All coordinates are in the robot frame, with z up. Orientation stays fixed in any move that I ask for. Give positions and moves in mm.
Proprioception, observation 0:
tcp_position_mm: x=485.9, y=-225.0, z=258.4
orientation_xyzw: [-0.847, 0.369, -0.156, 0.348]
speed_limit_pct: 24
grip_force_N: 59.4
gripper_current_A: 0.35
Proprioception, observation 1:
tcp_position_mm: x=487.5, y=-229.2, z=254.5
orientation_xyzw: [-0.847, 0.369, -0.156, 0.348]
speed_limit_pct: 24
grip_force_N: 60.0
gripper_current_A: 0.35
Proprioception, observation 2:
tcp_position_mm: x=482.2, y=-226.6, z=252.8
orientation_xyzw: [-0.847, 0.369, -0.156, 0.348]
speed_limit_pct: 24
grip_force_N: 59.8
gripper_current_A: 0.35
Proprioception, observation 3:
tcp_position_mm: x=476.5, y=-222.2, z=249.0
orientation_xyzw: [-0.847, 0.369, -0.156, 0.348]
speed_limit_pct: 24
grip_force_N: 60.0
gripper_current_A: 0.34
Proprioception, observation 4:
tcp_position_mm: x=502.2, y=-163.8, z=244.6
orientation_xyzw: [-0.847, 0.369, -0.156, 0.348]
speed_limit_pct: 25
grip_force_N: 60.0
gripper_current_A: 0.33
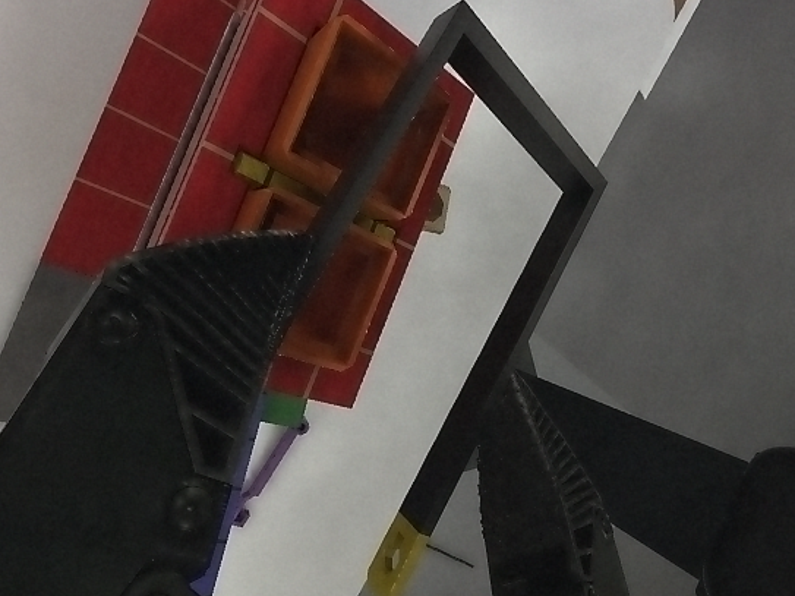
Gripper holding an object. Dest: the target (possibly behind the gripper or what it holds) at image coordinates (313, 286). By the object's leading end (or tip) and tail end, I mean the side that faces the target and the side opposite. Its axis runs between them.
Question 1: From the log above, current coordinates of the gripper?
x=502.2, y=-163.8, z=244.6

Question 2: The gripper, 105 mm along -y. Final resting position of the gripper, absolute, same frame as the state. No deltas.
x=502.2, y=-268.8, z=244.6
